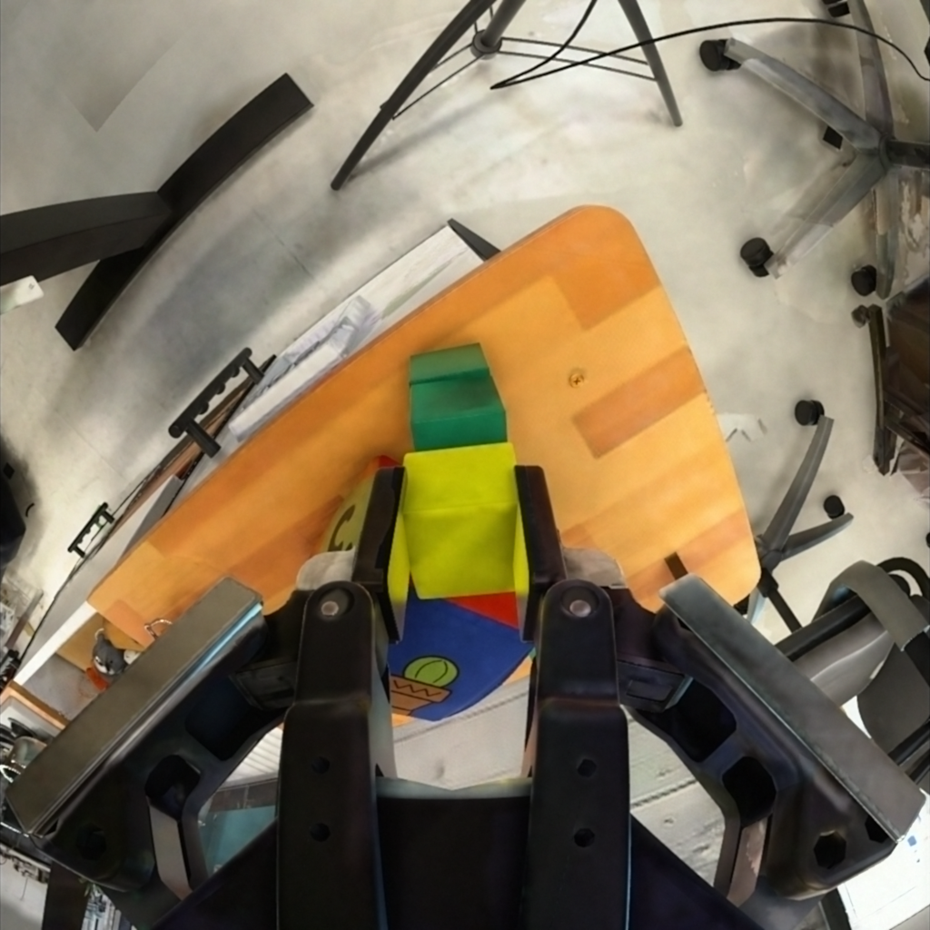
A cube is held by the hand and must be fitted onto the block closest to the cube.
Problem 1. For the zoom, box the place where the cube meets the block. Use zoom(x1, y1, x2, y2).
zoom(340, 370, 560, 590)
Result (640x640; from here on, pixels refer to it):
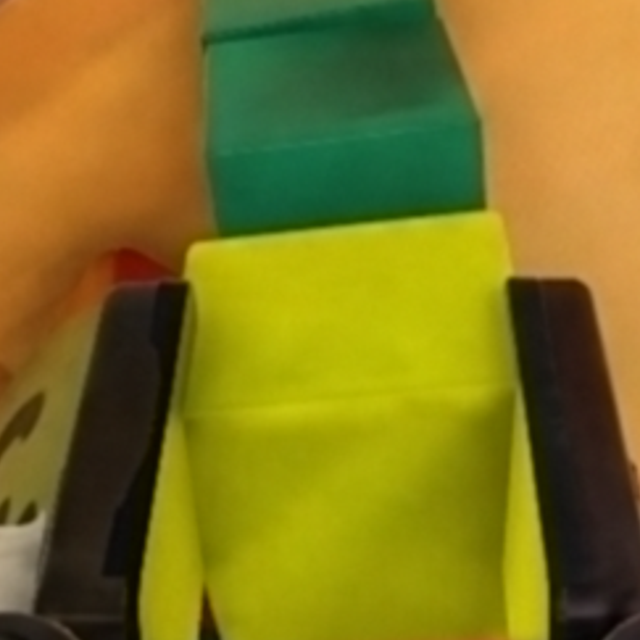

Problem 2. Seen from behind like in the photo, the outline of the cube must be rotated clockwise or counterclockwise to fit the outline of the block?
clockwise

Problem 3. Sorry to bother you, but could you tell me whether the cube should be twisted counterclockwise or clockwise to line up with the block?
Clockwise

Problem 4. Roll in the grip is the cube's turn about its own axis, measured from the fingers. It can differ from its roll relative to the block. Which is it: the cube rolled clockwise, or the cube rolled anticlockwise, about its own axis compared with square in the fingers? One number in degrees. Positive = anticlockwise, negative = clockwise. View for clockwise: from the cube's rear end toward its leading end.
6

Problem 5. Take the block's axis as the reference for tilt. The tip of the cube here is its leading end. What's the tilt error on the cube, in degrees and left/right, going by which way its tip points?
5° right

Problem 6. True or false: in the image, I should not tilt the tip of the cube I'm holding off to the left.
False

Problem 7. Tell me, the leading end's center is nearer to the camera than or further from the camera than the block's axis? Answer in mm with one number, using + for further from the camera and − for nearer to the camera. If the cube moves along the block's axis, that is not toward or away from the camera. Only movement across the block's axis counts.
-0.5

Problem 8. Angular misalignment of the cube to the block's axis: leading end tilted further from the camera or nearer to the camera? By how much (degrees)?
0°

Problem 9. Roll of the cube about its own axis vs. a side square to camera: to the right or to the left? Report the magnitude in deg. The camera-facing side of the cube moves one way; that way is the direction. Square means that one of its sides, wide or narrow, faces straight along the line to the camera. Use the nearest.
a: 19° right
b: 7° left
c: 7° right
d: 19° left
b

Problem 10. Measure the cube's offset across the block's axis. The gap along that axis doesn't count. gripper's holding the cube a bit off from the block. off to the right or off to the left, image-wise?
to the left
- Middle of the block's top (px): (356, 255)
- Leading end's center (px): (364, 350)
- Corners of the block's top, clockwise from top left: (201, 153), (484, 118), (496, 348), (240, 380)
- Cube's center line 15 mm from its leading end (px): (364, 450)
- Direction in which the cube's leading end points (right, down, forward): [0.00, -0.55, 0.84]
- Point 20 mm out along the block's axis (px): (374, 364)
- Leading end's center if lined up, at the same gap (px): (372, 353)
